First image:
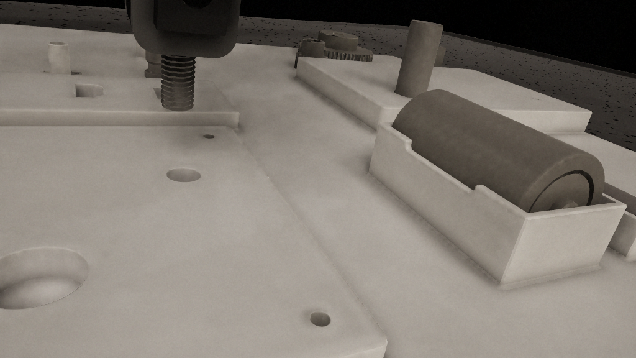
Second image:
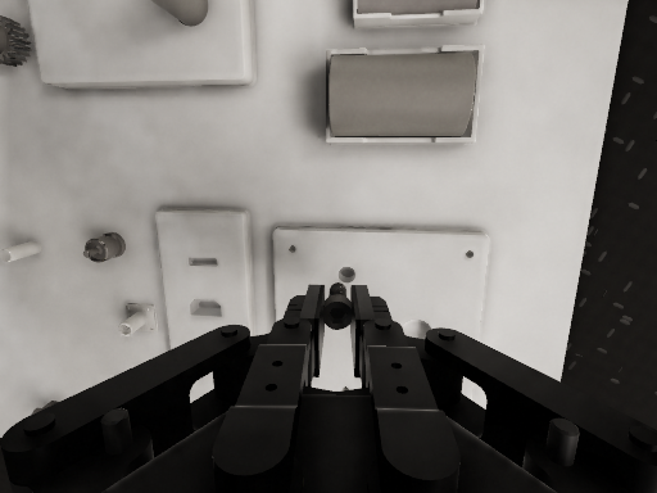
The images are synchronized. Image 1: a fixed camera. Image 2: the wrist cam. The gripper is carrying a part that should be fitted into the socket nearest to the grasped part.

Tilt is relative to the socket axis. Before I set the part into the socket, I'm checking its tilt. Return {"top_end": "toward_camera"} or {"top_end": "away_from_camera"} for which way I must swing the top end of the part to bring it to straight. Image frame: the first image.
{"top_end": "away_from_camera"}
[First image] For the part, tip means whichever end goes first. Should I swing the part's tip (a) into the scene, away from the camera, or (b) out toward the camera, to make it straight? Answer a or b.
b
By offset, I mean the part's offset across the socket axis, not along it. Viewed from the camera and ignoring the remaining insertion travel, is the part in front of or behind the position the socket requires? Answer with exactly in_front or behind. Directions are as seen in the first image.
behind
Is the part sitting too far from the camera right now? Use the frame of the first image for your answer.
Yes
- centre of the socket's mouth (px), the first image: (183, 174)
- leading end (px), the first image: (177, 105)
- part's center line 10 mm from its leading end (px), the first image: (178, 67)
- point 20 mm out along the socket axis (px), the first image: (185, 104)
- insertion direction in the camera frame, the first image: [-0.15, 0.90, 0.41]
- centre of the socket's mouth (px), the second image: (346, 274)
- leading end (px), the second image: (338, 290)
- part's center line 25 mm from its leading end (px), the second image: (337, 312)
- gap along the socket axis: 18.9 mm
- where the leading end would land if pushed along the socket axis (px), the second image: (341, 277)
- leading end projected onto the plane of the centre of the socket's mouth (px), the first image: (175, 170)
